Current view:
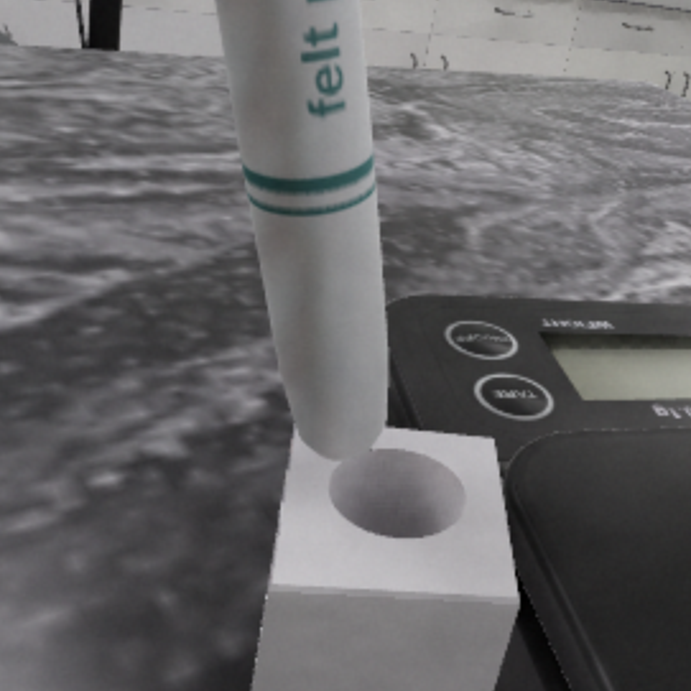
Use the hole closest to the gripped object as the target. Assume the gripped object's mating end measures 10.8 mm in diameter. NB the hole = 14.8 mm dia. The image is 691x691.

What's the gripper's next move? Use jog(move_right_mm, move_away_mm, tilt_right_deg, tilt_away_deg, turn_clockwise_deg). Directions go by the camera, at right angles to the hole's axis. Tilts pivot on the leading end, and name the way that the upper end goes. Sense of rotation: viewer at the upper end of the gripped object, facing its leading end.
jog(6.5, 0.6, 13, 6, 0)
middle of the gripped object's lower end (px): (345, 444)
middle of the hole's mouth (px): (398, 490)
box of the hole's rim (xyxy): [328, 448, 466, 538]
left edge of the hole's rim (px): (329, 480)
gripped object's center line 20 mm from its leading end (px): (324, 281)
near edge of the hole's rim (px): (391, 537)
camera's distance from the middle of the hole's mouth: 10.6 cm

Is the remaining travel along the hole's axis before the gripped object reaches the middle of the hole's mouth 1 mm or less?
no
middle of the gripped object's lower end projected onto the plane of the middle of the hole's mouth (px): (337, 484)
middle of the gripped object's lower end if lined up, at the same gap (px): (407, 451)
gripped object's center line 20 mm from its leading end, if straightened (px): (377, 275)
